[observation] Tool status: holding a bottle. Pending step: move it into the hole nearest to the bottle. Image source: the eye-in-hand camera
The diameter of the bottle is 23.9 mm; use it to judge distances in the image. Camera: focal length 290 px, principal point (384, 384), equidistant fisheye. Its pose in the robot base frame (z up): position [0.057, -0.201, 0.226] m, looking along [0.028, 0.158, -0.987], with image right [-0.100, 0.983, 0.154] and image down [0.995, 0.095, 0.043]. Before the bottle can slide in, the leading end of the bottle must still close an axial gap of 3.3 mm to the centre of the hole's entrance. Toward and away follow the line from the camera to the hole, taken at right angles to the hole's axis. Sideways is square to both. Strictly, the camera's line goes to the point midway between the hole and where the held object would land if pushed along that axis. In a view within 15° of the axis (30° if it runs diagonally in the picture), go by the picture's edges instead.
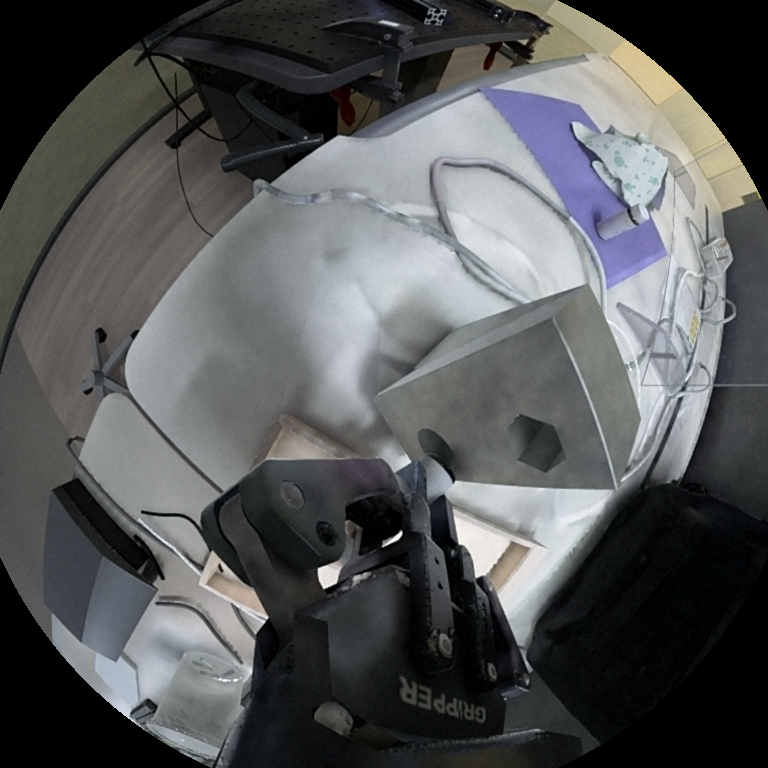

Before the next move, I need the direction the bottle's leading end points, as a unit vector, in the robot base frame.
[-0.64, 0.74, -0.21]

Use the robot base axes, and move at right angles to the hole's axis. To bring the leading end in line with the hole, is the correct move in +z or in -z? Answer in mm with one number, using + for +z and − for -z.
-2.9

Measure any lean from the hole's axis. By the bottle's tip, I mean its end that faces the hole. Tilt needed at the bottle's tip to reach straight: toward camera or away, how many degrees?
Away, 10°

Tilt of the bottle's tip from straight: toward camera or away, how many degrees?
Toward, 10°

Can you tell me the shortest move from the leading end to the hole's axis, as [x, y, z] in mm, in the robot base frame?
[-7.3, -6.4, -2.9]

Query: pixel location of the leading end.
(442, 466)

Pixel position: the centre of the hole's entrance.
(435, 449)

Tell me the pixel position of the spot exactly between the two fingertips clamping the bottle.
(418, 491)

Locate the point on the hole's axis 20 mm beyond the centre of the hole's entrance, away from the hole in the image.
(410, 470)

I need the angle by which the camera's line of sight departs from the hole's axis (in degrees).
63 degrees

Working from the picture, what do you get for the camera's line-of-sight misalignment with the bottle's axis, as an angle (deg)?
74 degrees

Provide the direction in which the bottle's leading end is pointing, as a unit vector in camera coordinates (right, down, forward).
[0.76, -0.57, 0.31]

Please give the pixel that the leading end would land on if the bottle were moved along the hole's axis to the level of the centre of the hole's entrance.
(446, 463)

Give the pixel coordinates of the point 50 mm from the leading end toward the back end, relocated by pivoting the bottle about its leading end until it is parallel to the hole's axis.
(375, 523)
